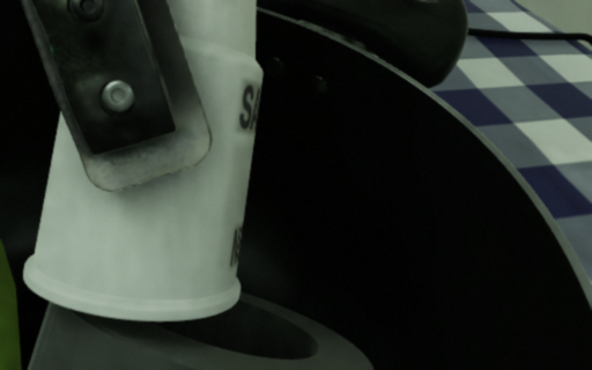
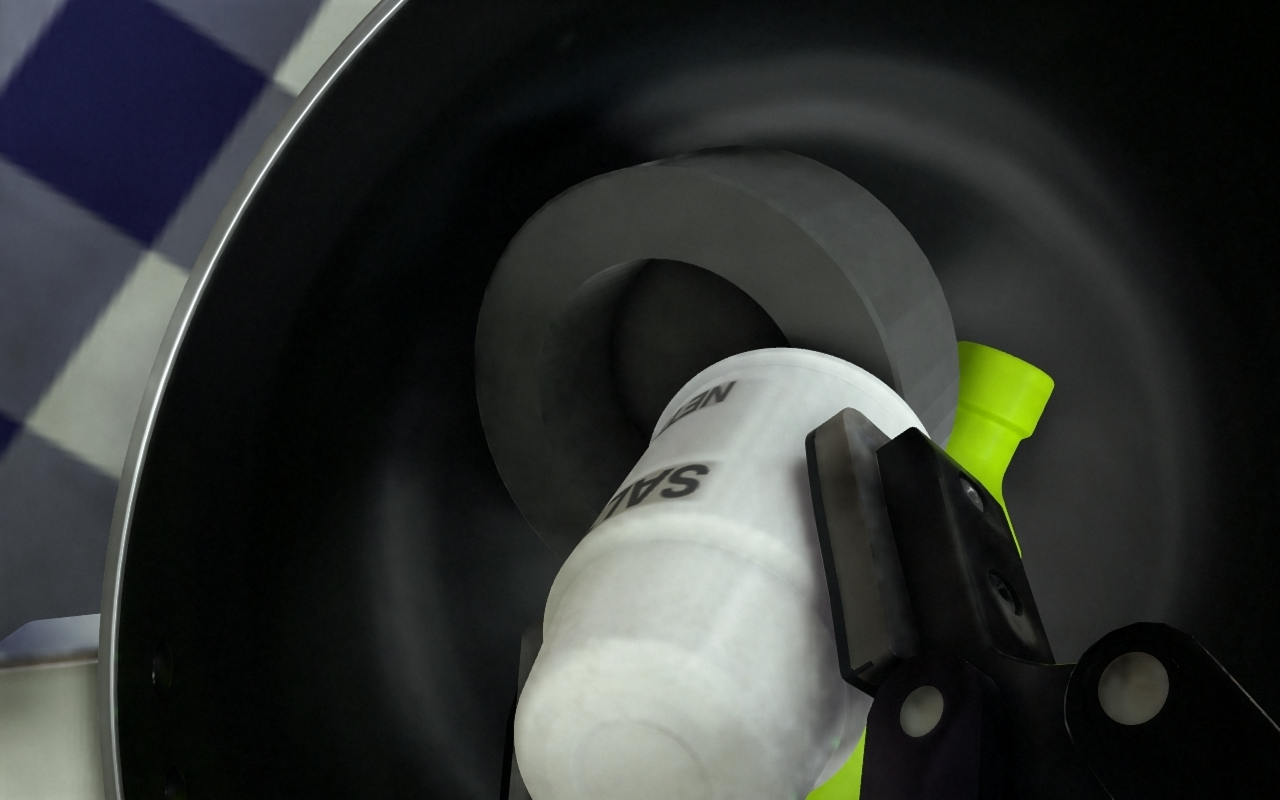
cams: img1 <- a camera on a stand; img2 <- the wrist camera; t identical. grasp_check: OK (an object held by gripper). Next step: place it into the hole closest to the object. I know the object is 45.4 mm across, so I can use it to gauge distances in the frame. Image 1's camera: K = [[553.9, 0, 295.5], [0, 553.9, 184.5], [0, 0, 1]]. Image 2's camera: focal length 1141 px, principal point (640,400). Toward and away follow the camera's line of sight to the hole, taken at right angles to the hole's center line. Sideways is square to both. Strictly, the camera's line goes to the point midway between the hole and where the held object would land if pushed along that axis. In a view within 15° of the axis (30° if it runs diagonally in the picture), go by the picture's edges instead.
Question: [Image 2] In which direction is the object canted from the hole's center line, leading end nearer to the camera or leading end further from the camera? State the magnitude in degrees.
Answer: 6 degrees further
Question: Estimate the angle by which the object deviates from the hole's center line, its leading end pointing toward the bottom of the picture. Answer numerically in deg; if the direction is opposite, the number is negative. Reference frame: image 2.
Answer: -8
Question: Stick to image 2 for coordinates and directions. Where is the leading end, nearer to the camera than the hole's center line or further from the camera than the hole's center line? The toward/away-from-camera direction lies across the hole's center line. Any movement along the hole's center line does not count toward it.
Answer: Nearer
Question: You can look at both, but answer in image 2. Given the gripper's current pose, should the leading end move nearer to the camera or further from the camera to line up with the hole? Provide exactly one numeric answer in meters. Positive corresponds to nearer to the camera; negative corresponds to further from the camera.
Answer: -0.0130
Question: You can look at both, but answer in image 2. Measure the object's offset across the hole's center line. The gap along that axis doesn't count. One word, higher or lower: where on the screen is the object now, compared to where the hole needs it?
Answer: lower
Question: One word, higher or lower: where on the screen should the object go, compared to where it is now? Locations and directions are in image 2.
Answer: higher
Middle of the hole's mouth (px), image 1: (221,316)
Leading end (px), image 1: (137,281)
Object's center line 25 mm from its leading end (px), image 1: (154,170)
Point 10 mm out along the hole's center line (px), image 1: (233,278)
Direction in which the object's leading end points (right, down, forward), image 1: [-0.18, 0.98, 0.10]
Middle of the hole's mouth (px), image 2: (667,411)
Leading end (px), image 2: (791,489)
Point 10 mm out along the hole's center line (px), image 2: (637,430)
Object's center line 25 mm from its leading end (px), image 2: (751,566)
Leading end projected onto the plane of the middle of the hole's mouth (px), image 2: (805,476)
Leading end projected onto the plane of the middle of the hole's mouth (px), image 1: (129,306)
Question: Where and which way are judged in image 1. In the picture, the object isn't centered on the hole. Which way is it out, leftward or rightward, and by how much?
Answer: Leftward, 21.2 mm
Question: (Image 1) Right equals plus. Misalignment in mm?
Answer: -21.2 mm
